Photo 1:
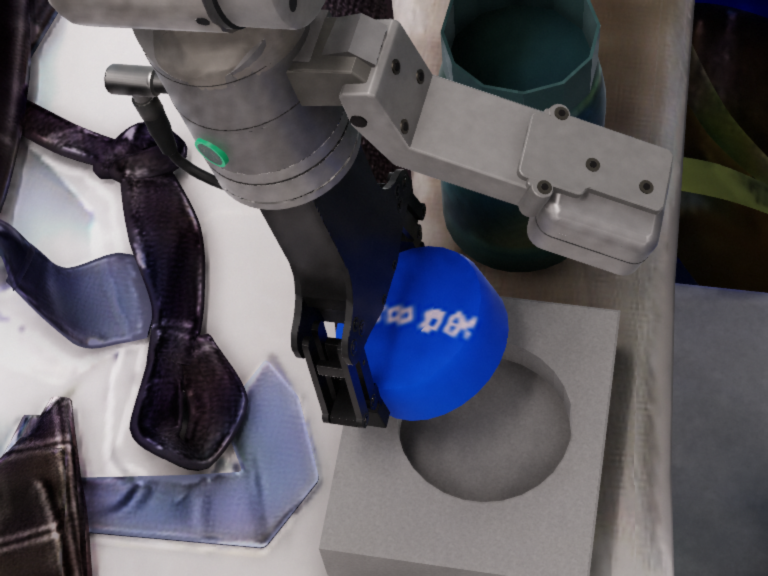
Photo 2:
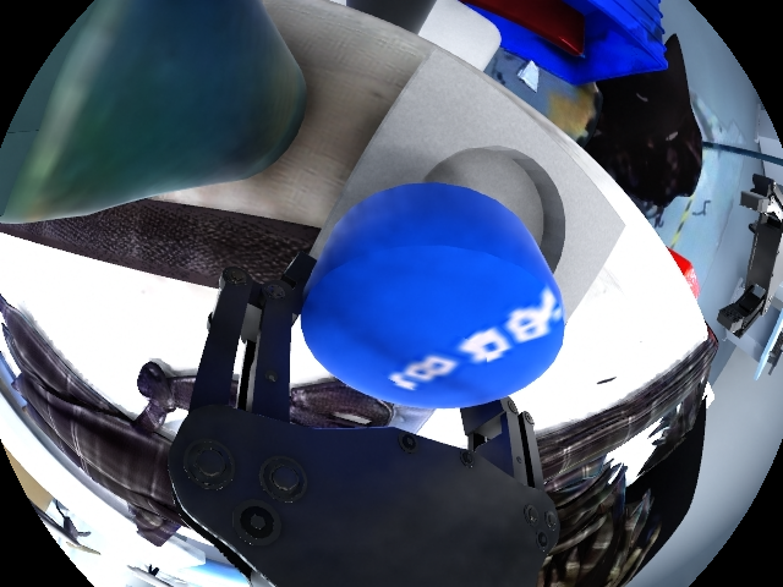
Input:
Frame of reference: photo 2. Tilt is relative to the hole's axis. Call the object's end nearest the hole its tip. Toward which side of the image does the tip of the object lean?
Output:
Right
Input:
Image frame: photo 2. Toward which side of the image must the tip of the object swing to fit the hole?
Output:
Left
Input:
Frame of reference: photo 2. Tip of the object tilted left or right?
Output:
Right
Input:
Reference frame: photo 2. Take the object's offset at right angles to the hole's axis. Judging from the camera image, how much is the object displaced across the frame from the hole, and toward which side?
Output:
32.2 mm toward the left
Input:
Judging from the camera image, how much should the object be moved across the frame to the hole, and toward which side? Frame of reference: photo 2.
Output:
32.2 mm toward the right
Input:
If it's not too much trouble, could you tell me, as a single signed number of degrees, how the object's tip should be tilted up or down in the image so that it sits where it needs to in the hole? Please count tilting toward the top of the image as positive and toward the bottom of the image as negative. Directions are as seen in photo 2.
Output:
-20°
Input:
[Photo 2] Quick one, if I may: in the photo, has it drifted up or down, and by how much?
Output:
Down, 10.9 mm
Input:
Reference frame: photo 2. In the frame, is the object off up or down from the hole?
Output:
down
